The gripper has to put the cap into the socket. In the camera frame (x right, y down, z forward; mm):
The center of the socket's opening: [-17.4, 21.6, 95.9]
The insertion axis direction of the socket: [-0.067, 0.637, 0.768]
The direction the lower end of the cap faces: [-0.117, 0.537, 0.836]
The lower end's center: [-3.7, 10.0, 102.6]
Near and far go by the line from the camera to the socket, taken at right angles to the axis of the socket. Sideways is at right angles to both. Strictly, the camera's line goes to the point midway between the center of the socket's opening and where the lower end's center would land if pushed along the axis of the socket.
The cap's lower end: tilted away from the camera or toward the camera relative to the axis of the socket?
away

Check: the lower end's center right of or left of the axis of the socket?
right

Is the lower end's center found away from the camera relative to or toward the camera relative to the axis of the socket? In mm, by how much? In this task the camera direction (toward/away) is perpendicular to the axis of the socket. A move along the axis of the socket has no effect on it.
away, 11.9 mm

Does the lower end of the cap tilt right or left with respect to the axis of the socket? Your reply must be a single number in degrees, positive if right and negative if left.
-2.2
